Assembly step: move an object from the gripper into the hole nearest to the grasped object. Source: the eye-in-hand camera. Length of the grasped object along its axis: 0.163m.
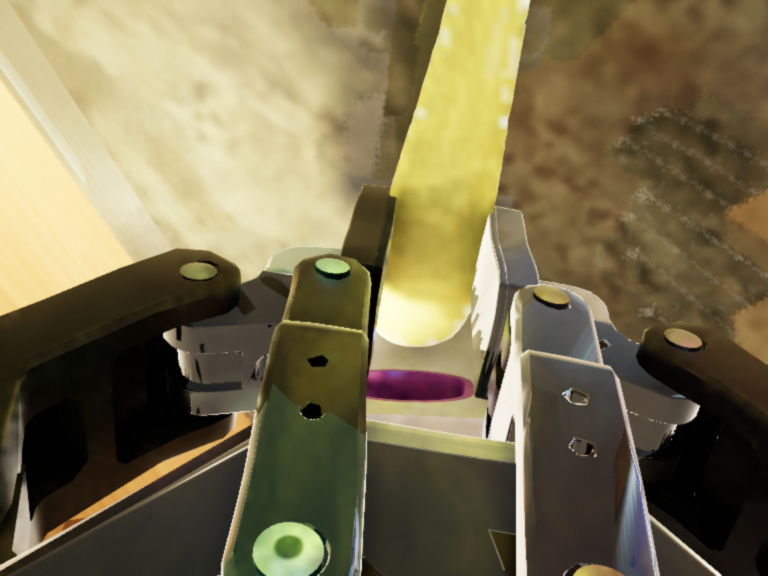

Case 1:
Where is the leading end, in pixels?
(411, 344)

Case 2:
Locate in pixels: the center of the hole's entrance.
(405, 385)

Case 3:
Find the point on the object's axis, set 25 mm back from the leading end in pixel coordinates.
(425, 258)

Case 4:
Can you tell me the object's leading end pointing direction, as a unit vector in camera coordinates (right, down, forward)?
[-0.10, 0.75, 0.66]

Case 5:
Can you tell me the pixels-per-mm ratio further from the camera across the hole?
3.2

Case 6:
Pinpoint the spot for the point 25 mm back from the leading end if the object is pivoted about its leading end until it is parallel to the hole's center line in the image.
(419, 256)

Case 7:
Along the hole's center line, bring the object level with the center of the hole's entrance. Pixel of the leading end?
(408, 375)

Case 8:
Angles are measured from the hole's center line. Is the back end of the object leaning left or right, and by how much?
Right, 3°

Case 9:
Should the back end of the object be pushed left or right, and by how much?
Left, 3°

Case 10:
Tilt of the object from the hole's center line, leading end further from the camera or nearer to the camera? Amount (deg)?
1 degree further

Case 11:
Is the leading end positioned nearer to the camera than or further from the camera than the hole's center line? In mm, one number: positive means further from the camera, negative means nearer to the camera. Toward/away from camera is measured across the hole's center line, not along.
3

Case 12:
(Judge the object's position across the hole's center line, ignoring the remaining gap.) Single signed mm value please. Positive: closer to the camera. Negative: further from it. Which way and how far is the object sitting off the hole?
-3

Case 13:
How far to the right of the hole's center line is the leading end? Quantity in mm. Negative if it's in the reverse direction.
0

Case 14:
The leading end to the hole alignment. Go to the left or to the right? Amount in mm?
0 mm
